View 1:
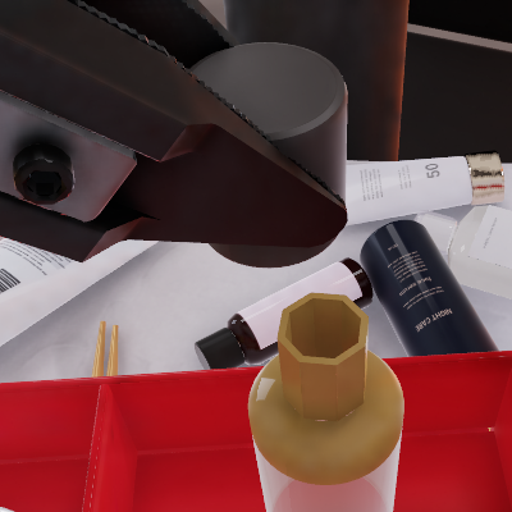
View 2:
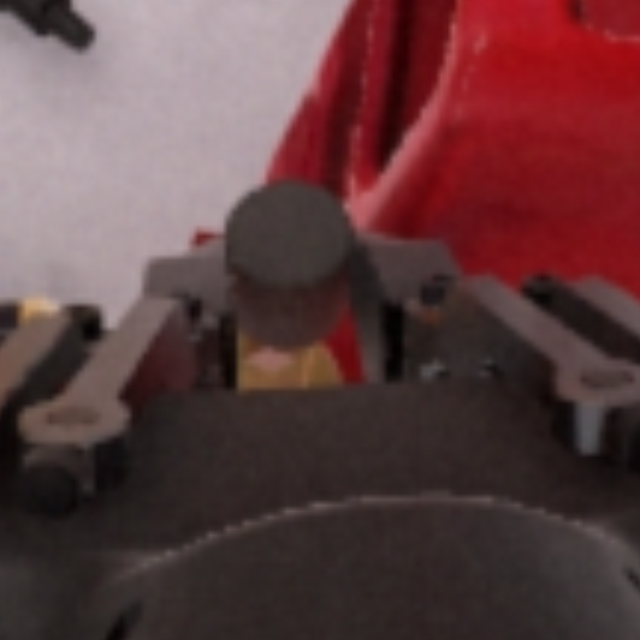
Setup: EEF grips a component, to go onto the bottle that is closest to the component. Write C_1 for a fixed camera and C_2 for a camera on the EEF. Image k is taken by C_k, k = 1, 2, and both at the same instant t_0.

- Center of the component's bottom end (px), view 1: (272,217)
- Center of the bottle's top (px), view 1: (322,327)
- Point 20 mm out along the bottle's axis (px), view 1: (319,254)
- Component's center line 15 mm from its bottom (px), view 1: (265,136)
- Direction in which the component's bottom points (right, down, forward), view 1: [0.01, 0.64, 0.77]
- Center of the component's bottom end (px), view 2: (288,298)
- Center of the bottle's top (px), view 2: (270,339)
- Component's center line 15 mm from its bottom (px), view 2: (289,256)
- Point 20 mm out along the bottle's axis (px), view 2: (272,294)
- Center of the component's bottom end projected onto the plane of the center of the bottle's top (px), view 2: (283,373)
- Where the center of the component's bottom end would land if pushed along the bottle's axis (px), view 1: (285,345)

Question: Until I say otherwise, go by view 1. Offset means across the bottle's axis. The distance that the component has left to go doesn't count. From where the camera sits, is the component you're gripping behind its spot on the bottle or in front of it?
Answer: In front

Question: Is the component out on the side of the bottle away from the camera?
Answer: No

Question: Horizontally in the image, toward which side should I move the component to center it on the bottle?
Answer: The right.

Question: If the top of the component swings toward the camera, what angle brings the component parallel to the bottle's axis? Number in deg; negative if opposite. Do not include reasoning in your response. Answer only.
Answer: 1

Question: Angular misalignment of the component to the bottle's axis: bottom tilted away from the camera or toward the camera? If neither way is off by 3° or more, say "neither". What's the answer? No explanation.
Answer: neither
